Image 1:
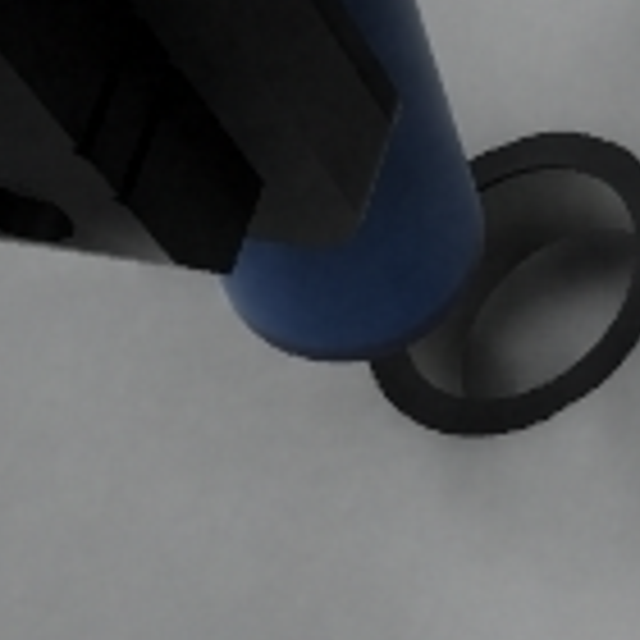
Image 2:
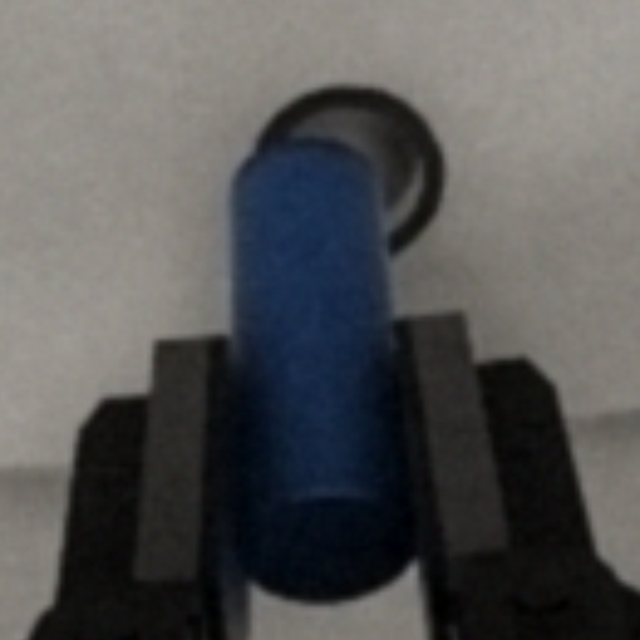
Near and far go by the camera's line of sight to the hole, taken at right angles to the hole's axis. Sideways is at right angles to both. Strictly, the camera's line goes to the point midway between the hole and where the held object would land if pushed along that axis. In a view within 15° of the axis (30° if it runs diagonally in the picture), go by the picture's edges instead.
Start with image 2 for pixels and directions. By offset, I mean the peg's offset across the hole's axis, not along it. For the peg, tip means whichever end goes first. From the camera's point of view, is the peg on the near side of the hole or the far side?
The near side.

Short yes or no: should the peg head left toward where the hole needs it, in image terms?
No

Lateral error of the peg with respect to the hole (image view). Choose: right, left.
Left

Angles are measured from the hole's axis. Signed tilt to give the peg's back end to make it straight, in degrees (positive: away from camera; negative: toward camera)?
-21°
